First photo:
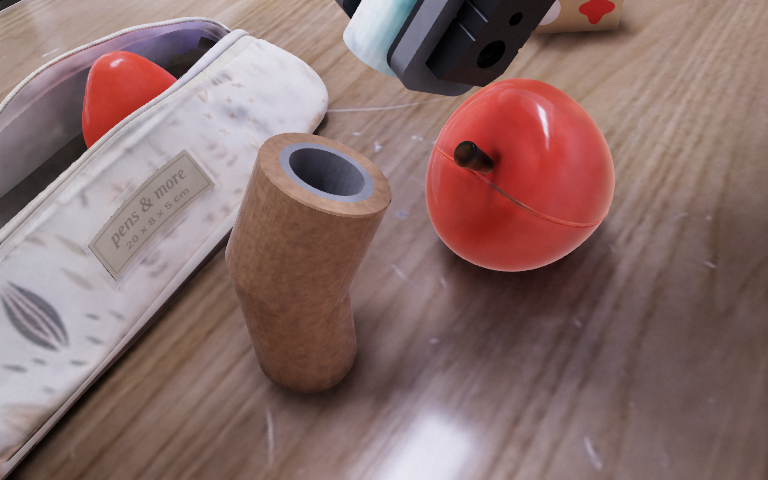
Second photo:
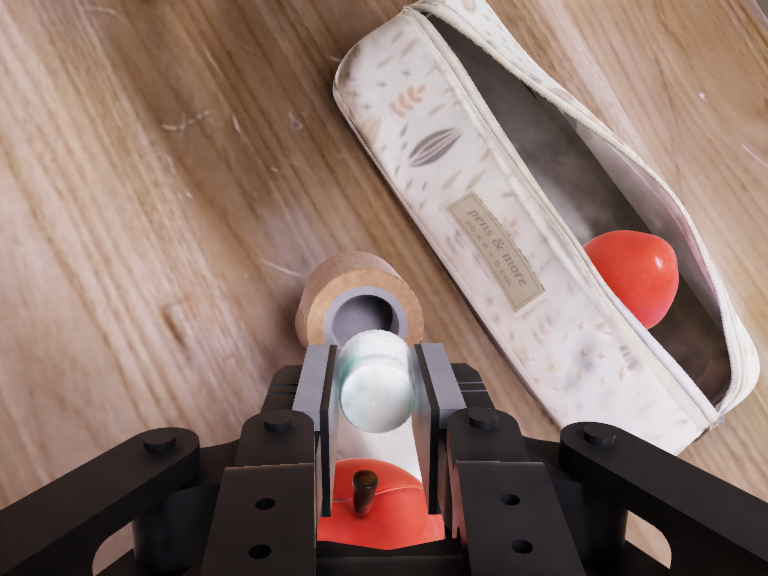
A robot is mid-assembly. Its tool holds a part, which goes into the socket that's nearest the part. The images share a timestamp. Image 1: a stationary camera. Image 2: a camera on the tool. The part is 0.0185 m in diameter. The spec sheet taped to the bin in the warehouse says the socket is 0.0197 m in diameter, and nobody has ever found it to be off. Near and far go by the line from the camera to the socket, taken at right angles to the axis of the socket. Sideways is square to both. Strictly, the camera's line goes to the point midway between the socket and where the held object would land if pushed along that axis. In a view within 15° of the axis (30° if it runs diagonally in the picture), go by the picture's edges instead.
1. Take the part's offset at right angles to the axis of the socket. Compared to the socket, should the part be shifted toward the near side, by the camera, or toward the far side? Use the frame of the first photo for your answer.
Toward the far side, 0.9 mm.

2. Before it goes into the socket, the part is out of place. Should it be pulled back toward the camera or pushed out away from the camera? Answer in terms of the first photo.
Pushed out

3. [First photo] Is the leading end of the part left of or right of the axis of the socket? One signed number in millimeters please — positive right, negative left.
+1.2

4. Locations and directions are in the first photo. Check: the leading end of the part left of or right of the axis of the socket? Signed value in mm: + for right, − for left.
+1.2

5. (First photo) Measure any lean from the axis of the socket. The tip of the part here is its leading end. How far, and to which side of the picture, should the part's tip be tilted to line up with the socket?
5.5° to the right

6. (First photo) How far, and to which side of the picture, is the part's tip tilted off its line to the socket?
5.5° to the left

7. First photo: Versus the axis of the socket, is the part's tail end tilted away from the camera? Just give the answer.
No

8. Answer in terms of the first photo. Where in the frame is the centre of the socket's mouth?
[327, 171]

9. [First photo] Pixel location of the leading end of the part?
[381, 53]

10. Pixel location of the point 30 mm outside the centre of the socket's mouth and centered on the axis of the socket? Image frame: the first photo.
[372, 61]

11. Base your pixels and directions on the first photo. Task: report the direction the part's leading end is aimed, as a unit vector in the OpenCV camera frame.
[-0.45, 0.68, 0.58]

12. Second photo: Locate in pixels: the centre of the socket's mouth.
[365, 327]

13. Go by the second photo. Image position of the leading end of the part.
[375, 366]

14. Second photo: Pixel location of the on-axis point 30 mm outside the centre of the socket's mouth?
[380, 361]

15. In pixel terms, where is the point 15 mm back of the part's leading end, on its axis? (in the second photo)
[377, 390]

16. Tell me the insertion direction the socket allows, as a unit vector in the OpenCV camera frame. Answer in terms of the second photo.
[-0.15, -0.21, 0.97]

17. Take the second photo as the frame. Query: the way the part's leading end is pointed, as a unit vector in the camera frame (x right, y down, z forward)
[-0.03, -0.24, 0.97]

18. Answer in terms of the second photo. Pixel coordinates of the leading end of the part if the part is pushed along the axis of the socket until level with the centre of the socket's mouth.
[360, 329]

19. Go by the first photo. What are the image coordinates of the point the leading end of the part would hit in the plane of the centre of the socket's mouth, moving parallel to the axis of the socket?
[331, 174]
